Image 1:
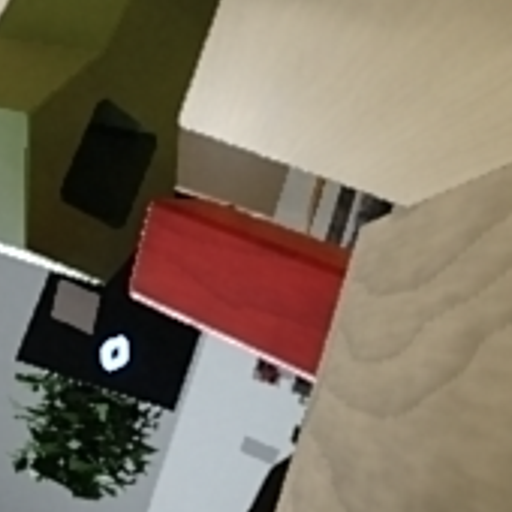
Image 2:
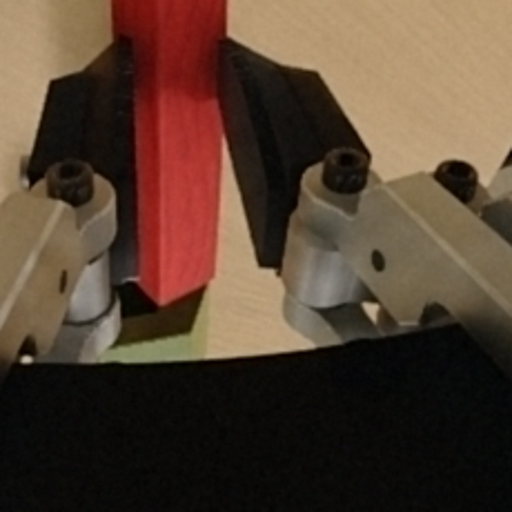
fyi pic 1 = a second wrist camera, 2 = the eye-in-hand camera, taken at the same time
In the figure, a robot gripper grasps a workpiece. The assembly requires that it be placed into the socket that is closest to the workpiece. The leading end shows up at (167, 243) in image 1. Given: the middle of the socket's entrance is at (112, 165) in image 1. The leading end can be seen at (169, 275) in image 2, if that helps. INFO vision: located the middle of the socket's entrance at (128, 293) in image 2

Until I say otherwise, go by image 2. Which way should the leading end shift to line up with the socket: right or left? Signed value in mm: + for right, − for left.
-10.8

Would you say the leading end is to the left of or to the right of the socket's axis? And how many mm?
Right, 10.8 mm

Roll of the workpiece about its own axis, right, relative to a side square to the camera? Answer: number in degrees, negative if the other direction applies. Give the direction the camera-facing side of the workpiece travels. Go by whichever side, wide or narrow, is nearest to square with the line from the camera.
36

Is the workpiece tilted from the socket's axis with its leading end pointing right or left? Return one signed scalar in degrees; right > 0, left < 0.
0

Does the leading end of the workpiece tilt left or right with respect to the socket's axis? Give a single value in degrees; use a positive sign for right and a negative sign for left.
0

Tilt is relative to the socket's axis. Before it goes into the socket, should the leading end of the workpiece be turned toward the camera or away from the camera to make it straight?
toward

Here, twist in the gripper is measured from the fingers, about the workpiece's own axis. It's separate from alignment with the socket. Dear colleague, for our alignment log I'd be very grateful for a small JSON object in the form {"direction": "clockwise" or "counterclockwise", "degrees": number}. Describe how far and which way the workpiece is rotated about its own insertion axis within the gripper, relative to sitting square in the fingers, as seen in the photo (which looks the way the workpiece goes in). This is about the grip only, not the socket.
{"direction": "counterclockwise", "degrees": 32}

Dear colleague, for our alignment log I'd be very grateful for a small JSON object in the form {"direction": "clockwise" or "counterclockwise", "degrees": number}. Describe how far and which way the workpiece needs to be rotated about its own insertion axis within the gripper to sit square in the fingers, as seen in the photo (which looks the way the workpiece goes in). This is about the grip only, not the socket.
{"direction": "clockwise", "degrees": 32}

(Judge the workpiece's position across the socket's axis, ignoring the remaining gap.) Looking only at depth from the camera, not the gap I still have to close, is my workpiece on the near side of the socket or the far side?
It's on the near side.

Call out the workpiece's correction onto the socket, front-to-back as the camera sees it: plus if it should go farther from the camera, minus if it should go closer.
+7.7 mm

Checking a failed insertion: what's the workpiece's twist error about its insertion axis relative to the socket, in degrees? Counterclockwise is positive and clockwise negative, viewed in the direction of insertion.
19°

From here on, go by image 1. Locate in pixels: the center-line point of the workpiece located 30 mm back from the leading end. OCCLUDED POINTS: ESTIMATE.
(301, 298)

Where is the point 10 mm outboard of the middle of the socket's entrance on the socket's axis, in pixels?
(154, 175)

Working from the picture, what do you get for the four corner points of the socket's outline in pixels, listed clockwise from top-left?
(101, 94), (160, 137), (122, 232), (56, 198)

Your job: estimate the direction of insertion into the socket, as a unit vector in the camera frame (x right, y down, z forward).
[-0.87, -0.15, 0.47]

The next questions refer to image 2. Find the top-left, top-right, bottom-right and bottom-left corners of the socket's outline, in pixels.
(85, 277), (154, 266), (174, 309), (98, 322)

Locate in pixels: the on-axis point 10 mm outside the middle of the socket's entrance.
(126, 264)

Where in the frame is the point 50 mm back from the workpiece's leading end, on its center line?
(169, 101)

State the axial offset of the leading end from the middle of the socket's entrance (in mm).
11.9 mm

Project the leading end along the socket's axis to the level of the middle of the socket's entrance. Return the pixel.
(169, 309)

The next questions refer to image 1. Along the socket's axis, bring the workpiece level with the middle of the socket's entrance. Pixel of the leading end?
(118, 230)

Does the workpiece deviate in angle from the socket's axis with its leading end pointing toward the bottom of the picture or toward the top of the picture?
Up
